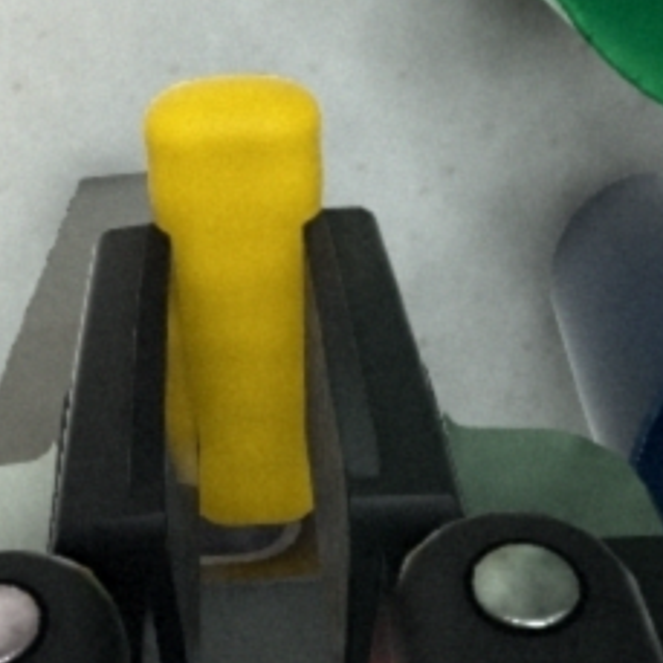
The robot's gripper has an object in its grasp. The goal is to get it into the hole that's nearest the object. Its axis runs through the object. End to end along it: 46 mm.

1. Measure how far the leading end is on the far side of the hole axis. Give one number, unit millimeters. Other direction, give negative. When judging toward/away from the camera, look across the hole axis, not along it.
0.3
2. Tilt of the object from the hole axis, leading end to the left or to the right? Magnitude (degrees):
0°
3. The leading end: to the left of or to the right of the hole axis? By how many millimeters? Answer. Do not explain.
4.9 mm right
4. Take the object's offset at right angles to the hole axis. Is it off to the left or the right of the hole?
right
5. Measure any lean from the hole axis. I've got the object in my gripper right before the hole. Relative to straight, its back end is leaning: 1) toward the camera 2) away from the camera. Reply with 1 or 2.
1
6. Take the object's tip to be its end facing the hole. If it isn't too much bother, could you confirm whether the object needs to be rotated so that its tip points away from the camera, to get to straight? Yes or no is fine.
No
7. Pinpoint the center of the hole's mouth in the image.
[211, 520]
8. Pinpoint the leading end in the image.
[257, 505]
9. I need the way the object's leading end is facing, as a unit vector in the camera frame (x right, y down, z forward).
[0.04, 0.69, 0.72]
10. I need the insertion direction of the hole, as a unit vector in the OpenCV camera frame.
[0.06, 0.78, 0.62]
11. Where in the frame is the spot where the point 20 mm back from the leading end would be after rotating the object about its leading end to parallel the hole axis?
[243, 335]
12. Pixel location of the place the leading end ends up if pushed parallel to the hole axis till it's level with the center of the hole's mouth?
[257, 514]
